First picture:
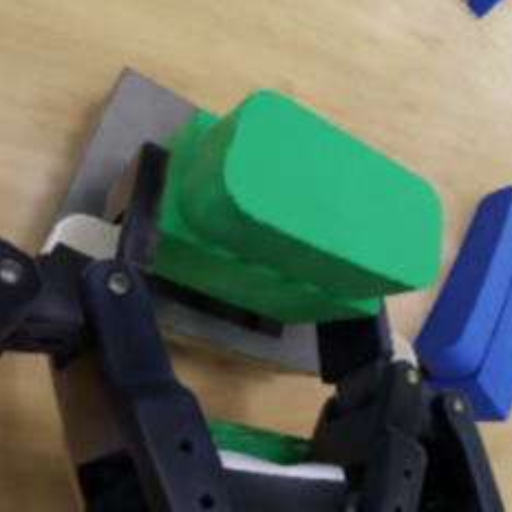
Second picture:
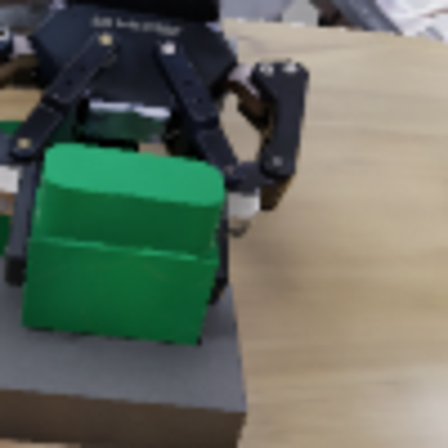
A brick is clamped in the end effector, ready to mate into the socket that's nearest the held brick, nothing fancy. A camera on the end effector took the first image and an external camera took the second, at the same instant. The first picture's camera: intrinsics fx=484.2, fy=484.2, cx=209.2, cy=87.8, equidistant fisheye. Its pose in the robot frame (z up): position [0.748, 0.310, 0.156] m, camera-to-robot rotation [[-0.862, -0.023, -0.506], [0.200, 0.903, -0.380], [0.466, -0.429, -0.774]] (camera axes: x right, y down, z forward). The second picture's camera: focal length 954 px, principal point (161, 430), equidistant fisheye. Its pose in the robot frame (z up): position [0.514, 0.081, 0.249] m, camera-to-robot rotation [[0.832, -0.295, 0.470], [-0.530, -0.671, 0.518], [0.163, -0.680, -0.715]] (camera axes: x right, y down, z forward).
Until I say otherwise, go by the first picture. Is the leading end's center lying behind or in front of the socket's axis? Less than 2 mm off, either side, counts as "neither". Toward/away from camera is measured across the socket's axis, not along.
Behind
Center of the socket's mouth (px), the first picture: (208, 258)
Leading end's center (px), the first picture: (220, 246)
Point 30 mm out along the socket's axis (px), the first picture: (263, 241)
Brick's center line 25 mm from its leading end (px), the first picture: (267, 230)
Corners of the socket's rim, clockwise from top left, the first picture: (131, 164), (301, 247), (280, 339), (90, 265)
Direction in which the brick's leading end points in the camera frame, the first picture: [-0.46, 0.44, 0.78]
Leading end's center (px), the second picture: (109, 307)
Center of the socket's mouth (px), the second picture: (112, 308)
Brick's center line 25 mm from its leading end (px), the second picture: (119, 253)
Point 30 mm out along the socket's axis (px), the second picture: (124, 242)
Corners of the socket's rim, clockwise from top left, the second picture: (29, 272), (196, 290), (201, 346), (21, 328)
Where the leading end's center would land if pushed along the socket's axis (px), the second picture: (108, 314)
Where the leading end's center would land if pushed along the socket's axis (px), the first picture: (215, 248)
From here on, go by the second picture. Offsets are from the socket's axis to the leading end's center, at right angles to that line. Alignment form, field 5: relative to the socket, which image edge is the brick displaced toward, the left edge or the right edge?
Left edge
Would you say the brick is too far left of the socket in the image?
Yes
